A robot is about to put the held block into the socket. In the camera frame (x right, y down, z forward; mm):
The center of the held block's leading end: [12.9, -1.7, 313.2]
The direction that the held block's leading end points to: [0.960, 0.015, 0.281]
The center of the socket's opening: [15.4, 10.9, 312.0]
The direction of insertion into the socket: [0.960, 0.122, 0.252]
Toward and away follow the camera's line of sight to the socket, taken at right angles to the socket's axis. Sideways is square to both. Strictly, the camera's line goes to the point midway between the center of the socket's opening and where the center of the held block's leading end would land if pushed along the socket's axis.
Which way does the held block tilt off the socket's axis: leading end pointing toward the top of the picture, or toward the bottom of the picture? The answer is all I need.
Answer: Up

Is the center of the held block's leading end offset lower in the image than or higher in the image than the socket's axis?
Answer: Higher

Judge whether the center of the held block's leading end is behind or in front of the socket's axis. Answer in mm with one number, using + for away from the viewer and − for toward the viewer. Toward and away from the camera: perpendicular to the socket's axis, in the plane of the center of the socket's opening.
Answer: +2

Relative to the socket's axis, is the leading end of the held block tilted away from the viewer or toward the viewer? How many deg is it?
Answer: 2° away
